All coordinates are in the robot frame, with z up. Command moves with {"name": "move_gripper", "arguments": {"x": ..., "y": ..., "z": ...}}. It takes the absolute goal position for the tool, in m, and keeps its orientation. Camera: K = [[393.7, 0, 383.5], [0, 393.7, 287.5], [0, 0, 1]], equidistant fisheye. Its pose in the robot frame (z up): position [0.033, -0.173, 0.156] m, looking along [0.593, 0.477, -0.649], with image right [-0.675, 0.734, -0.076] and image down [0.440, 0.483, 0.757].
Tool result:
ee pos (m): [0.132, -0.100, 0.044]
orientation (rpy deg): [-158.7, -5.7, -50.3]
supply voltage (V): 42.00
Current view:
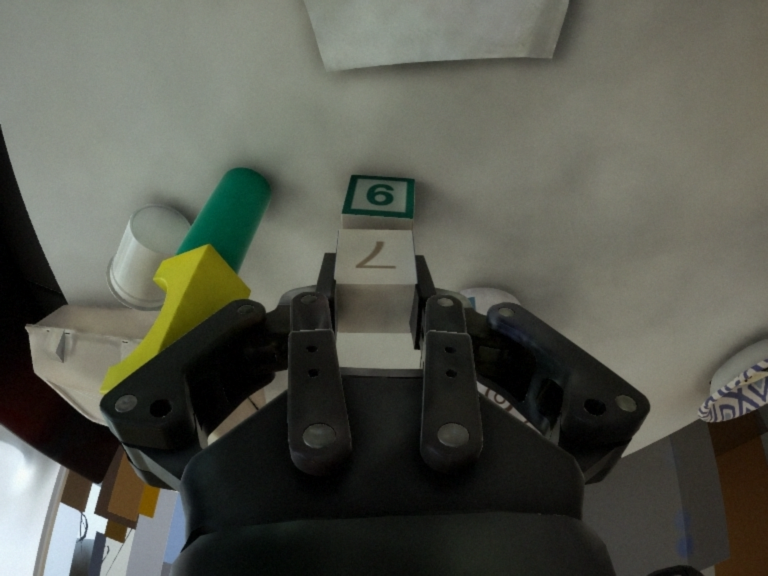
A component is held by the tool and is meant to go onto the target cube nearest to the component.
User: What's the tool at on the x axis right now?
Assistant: 0.132
